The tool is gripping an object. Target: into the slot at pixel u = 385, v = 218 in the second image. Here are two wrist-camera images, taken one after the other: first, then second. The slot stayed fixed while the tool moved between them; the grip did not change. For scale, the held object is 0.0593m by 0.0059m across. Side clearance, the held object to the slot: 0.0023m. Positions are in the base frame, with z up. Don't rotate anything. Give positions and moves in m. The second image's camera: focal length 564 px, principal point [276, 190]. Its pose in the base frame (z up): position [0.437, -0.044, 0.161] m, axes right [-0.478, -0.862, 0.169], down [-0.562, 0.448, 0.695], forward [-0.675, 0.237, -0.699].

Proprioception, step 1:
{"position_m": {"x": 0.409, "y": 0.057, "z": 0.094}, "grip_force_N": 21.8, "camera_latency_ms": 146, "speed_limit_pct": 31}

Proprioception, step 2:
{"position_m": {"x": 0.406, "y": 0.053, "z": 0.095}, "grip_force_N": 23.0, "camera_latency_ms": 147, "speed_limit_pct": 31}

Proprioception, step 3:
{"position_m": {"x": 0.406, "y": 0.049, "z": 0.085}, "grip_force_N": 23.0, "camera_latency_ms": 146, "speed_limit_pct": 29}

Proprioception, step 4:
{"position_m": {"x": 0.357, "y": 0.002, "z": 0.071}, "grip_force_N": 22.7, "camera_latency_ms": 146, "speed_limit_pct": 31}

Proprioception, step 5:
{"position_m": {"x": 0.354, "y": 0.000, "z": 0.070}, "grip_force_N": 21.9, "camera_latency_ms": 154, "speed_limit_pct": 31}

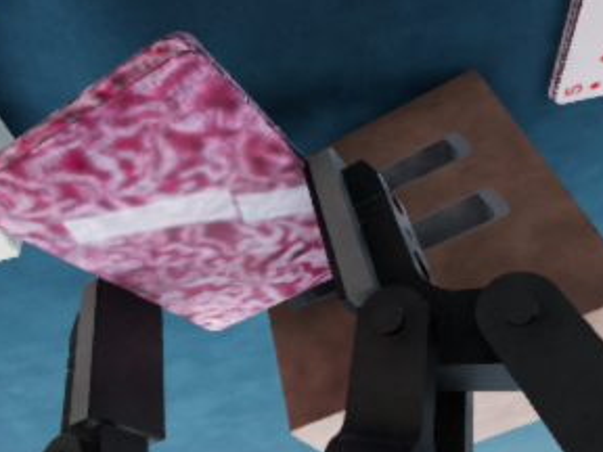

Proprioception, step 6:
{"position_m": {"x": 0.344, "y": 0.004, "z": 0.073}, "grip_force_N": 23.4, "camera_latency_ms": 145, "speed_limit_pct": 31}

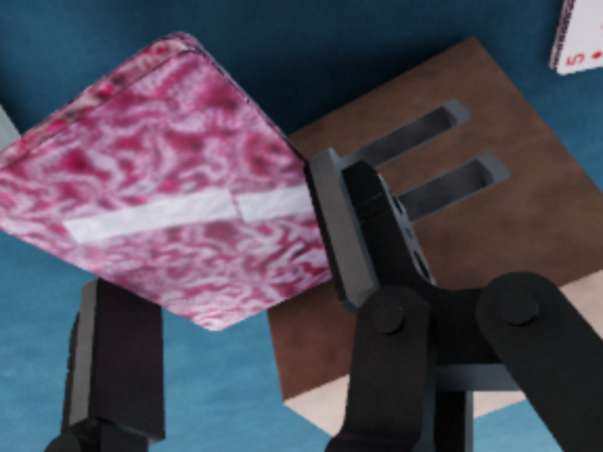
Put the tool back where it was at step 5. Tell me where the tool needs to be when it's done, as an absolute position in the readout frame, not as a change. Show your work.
Now at {"x": 0.344, "y": 0.004, "z": 0.073}
Move by {"x": 0.010, "y": -0.004, "z": -0.003}
x: 0.344 + 0.010 = 0.354
y: 0.004 - 0.004 = 0.000
z: 0.073 - 0.003 = 0.070
Final answer: {"x": 0.354, "y": 0.000, "z": 0.070}
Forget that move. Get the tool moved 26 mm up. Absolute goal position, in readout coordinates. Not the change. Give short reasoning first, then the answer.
Now at {"x": 0.344, "y": 0.004, "z": 0.073}
Move by {"x": 0.000, "y": 0.000, "z": 0.026}
x: 0.344 + 0.000 = 0.344
y: 0.004 + 0.000 = 0.004
z: 0.073 + 0.026 = 0.099
Final answer: {"x": 0.344, "y": 0.004, "z": 0.099}
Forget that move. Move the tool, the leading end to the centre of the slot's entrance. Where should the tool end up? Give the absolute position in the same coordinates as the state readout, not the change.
{"x": 0.340, "y": -0.027, "z": 0.062}
